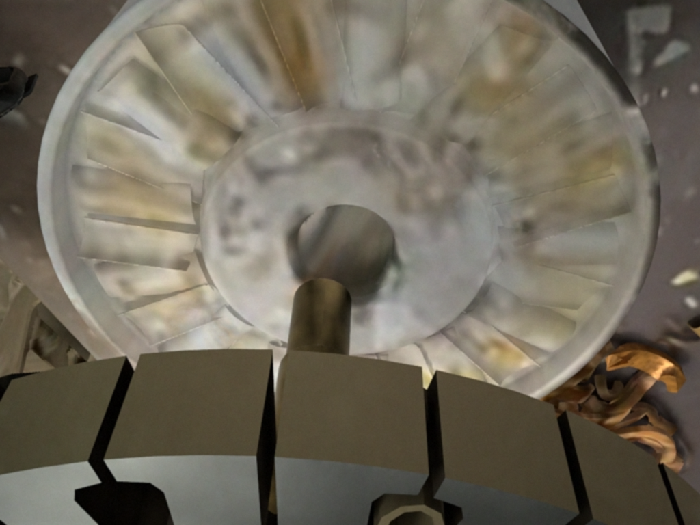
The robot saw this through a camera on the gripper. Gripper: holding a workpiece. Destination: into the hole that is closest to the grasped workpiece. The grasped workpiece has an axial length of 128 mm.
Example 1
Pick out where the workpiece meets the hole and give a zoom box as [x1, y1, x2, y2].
[150, 150, 470, 470]
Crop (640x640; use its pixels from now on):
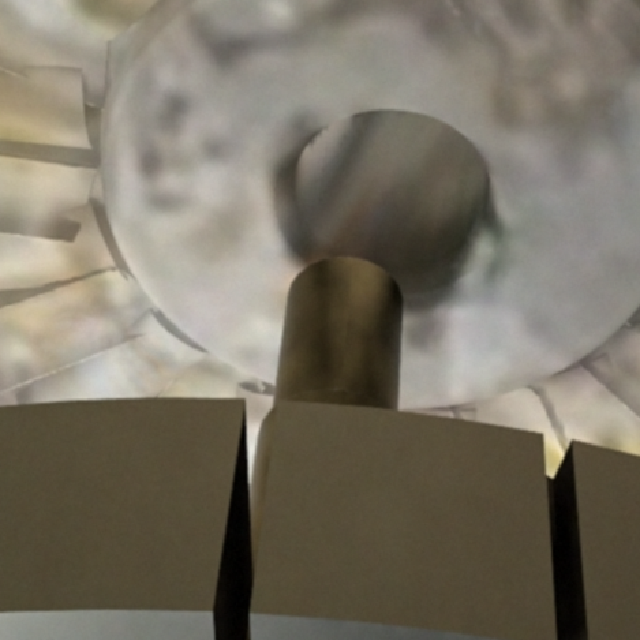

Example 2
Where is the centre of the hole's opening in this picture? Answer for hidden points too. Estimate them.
[390, 207]

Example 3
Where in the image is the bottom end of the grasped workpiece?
[345, 300]

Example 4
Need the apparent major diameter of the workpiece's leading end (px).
116 px

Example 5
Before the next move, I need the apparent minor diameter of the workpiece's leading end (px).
87 px

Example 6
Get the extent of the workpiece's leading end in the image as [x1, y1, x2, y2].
[287, 255, 403, 342]

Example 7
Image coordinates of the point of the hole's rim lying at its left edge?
[276, 196]

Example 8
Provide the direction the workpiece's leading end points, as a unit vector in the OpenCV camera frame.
[0.03, -0.62, 0.78]

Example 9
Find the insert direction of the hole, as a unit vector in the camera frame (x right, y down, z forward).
[0.04, -0.62, 0.78]

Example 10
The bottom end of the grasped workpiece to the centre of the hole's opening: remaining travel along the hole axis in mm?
3.3 mm

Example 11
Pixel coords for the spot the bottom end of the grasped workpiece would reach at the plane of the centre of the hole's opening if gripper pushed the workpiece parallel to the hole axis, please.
[347, 281]

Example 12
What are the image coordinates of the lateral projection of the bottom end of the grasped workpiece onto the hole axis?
[389, 225]

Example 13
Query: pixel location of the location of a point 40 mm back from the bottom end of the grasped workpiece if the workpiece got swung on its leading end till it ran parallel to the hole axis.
[315, 587]

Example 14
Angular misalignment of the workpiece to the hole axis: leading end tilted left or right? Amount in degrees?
Left, 0.6°

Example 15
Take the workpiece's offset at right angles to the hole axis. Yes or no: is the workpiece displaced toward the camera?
No

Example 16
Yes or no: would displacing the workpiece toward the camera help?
Yes

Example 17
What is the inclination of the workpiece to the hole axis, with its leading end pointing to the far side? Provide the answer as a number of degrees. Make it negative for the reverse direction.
+0.3
